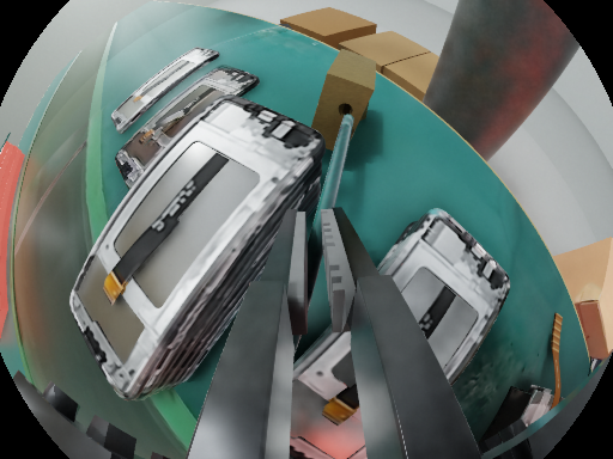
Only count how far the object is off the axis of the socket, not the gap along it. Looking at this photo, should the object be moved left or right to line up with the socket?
It should be moved left.
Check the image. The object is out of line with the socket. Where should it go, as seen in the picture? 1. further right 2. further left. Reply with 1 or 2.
2
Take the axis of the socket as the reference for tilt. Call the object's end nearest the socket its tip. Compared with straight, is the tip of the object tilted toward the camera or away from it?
The tip is tilted 6° toward the camera.
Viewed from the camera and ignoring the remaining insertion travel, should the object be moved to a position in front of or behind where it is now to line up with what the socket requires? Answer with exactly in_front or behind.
in_front
